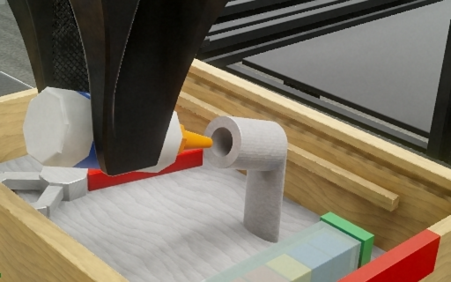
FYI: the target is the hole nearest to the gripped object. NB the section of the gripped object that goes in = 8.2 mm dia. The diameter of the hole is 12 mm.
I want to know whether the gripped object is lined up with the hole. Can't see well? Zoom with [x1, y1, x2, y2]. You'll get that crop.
[140, 90, 260, 210]
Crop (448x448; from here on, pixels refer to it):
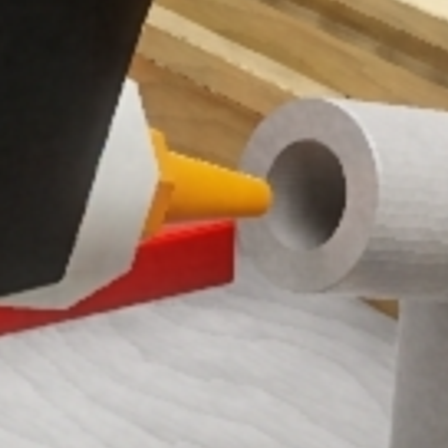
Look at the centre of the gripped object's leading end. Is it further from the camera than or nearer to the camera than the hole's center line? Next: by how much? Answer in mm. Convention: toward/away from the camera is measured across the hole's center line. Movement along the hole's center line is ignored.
Further, 3.3 mm
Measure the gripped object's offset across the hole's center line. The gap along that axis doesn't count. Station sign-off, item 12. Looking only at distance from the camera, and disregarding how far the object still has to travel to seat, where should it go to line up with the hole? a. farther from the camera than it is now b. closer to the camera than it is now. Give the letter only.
b
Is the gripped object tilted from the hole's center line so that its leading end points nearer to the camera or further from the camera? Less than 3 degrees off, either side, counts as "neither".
neither
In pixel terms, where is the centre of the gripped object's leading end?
(259, 198)
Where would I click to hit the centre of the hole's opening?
(304, 195)
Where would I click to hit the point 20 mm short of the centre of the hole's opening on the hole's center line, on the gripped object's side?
(171, 184)
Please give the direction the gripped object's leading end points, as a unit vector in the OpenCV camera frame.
[0.68, 0.07, 0.73]
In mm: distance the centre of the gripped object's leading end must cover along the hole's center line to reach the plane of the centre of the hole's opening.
3.4 mm
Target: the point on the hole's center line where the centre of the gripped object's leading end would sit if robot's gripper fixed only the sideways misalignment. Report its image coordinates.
(282, 193)
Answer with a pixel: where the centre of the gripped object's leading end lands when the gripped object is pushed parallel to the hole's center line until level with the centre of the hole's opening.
(281, 200)
